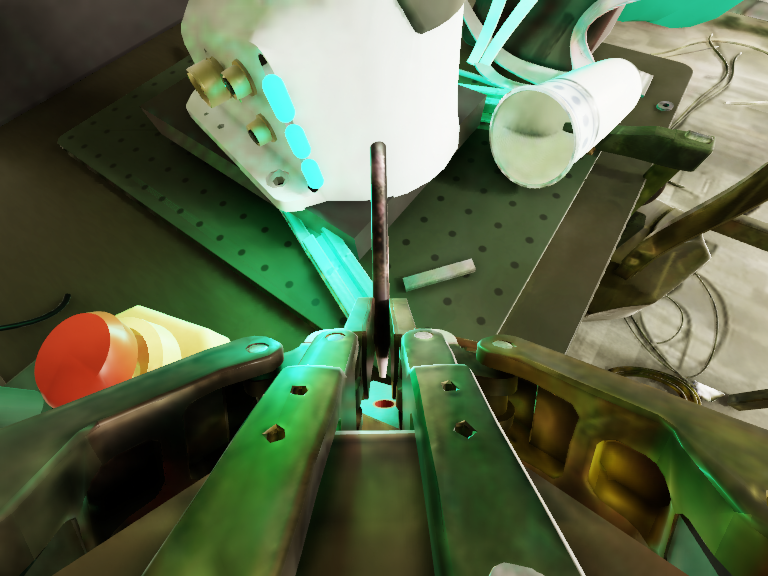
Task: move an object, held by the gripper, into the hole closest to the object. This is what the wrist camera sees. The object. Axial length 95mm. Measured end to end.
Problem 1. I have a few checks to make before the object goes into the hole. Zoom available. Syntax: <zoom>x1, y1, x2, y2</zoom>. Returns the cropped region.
<zoom>320, 290, 450, 420</zoom>
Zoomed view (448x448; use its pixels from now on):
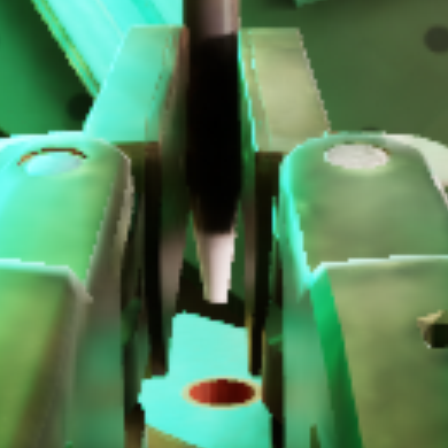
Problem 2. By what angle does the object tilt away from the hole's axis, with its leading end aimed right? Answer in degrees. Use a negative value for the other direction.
-3
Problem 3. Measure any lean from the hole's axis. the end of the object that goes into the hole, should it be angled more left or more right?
right
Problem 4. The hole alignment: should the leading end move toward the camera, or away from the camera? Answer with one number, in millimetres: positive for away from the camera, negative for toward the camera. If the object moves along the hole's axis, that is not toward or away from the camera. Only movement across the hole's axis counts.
0.2
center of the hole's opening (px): (222, 392)
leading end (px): (215, 301)
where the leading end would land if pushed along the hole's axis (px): (222, 392)
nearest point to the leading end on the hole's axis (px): (215, 301)
